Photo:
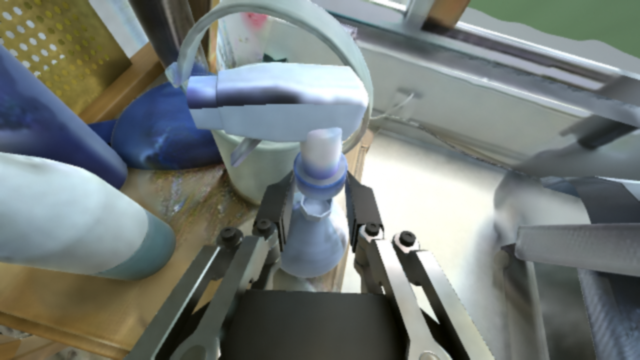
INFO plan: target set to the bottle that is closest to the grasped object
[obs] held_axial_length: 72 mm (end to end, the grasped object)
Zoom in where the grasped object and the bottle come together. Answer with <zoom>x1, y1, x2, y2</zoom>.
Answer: <zoom>250, 60, 440, 250</zoom>
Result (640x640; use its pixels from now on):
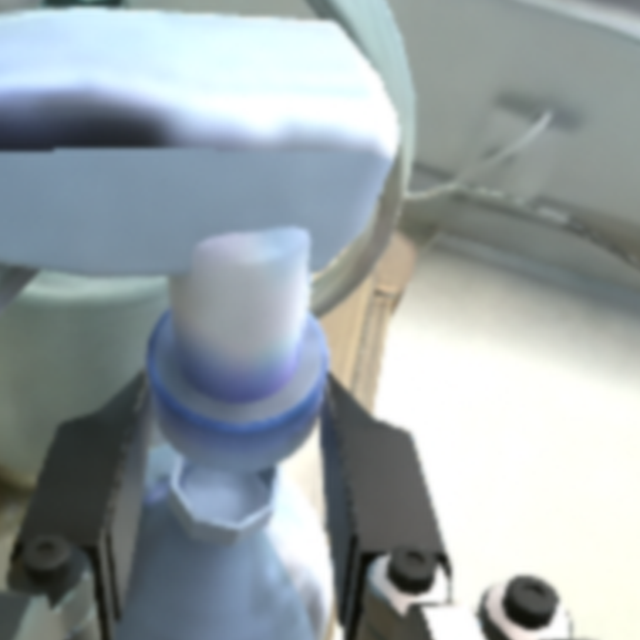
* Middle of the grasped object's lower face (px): [236, 397]
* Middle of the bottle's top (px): [227, 476]
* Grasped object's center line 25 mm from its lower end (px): [238, 318]
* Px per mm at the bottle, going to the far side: 3.9
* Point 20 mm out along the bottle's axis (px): [238, 438]
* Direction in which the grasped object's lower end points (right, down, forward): [-0.01, 0.52, 0.86]
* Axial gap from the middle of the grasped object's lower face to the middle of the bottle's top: 36.6 mm
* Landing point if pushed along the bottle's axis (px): [215, 474]
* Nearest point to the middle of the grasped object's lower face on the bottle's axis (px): [250, 399]
